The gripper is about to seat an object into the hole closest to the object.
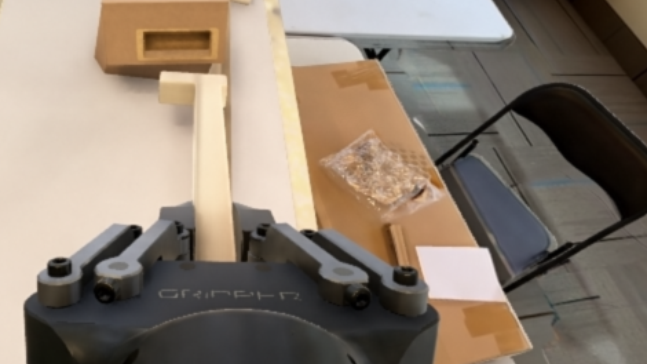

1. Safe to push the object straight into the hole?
Not yet. Swing the object's tail end 4° right and 4° away from the camera, pivoting on its leading end. Twist it 3° counterclockwise, as seen from its tail end. Move the object 6.4 mm left and 22.2 mm towards the camera. Then guide it straight in.
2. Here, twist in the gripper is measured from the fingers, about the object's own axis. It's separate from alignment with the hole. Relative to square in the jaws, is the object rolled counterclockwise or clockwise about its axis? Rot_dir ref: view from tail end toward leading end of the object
Clockwise
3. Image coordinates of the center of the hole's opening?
(177, 44)
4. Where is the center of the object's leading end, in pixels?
(192, 84)
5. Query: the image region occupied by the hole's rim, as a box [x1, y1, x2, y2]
[142, 30, 212, 57]
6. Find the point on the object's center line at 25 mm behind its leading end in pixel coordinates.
(192, 100)
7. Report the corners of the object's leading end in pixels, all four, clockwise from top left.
(160, 70), (226, 74), (224, 97), (160, 93)
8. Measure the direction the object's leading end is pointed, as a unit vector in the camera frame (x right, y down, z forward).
[0.01, -0.54, 0.84]
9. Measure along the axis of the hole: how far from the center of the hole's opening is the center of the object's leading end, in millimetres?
14.7 mm
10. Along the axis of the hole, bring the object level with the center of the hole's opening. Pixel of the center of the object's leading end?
(191, 73)
